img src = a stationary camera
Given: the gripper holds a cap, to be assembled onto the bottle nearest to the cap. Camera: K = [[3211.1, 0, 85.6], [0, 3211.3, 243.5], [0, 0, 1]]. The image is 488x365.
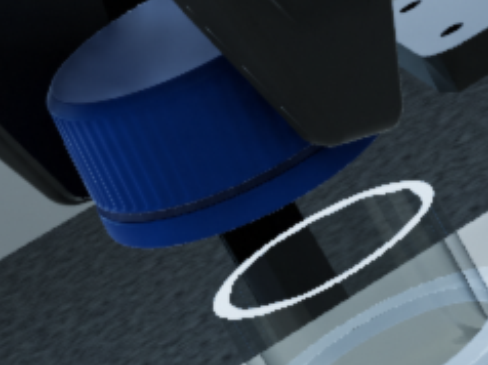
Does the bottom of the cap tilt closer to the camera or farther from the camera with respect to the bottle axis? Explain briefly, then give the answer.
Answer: Bottom at [250, 163]
10 mm back along its center line: [206, 74]
If it were straight, that would be at [199, 75]
The difference has a component of 1.9 px closer to the camera
At about 2.32 px/mm, that's 1.9 / 2.32 = 0.8 mm
Its top leans asin(0.8 / 10) = 5° that way, so its bottom points farther from the camera
=> Farther
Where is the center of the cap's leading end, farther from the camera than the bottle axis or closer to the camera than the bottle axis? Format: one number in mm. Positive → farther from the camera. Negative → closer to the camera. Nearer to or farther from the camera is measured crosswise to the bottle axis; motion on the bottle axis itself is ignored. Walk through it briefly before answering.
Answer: Bottom at [250, 163], bottle at [322, 248]
Gap along the axis ≈ 10.2 mm
Pushed straight on, it lands at [302, 253]
Its miss has a component of 6.5 px farther from the camera
Scale that way ≈ 2.94 px/mm
Offset = 6.5 / 2.94 = 2.2 mm
=> +2.2
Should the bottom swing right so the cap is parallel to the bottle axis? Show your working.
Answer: Bottom at [250, 163]
10 mm back along its center line: [206, 74]
If it were straight, that would be at [199, 75]
The difference has a component of 6.3 px right
At about 10.6 px/mm, that's 6.3 / 10.6 = 0.6 mm
Its top leans asin(0.6 / 10) = 3° that way, so its bottom points left
=> Yes
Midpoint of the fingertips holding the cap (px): [233, 163]
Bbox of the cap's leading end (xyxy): [108, 81, 395, 249]
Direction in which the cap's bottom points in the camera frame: [0.44, 0.84, 0.33]
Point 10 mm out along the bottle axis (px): [272, 160]
